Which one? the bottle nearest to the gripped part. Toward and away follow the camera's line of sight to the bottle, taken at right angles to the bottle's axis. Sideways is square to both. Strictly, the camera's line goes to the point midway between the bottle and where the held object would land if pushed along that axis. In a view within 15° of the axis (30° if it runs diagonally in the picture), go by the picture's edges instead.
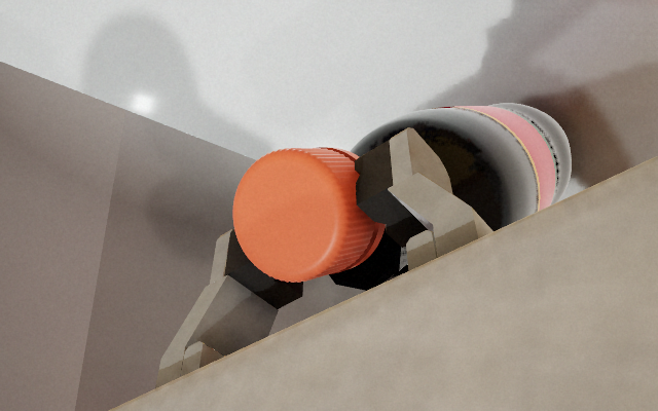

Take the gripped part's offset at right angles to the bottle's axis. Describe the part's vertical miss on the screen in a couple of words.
Too far up
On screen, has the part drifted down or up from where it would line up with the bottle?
Up
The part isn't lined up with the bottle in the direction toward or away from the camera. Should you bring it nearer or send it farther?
Nearer
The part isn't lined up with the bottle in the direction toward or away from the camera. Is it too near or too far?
Too far
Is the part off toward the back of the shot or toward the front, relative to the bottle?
Toward the back
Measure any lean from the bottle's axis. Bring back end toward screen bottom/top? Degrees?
Toward screen bottom, 6°
